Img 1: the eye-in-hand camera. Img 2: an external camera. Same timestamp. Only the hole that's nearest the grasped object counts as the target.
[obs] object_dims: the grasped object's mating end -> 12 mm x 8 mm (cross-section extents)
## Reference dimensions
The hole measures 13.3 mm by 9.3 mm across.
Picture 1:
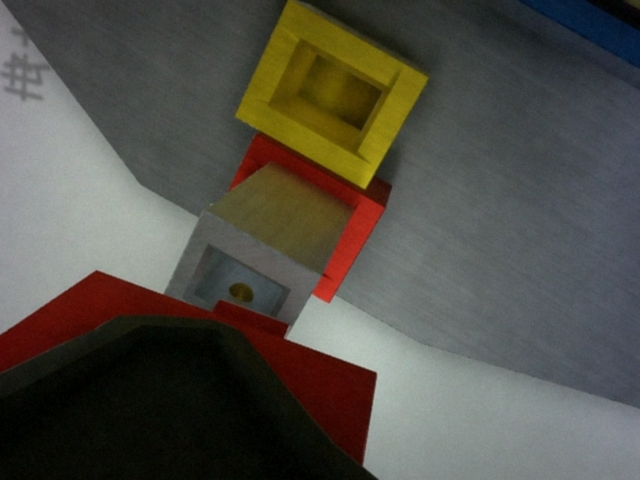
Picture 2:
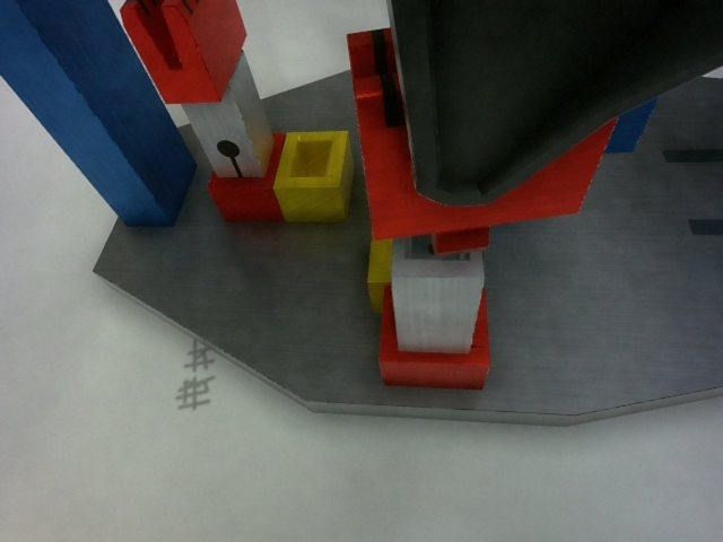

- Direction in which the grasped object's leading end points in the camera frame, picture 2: [0.10, 0.56, 0.82]
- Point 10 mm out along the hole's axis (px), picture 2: (437, 214)
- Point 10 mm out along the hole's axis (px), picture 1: (215, 319)
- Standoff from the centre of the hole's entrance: 0.6 mm
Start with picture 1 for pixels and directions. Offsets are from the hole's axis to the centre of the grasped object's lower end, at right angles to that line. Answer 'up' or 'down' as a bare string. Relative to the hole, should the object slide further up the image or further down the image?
up
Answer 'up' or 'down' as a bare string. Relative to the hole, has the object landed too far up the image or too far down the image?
down
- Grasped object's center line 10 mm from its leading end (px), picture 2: (461, 220)
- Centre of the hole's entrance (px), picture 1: (235, 294)
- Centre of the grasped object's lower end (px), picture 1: (254, 321)
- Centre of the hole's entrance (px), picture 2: (436, 241)
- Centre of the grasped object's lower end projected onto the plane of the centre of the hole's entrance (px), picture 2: (457, 248)
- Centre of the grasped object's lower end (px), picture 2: (458, 247)
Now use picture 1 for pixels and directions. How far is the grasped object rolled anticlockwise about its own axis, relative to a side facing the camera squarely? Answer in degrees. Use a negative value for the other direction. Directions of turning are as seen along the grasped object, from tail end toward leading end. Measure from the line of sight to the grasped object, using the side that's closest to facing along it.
13.7
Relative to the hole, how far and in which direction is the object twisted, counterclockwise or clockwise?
It's twisted 10.6° counterclockwise.
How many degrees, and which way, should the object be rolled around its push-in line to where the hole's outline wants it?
10.6° clockwise.
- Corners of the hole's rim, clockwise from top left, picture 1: (210, 247), (286, 291), (259, 339), (185, 297)
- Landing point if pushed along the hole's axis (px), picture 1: (255, 320)
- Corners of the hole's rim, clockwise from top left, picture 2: (408, 224), (466, 224), (467, 258), (406, 258)
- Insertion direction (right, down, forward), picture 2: [0.11, 0.55, 0.83]
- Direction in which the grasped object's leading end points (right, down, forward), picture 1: [0.17, -0.30, 0.94]
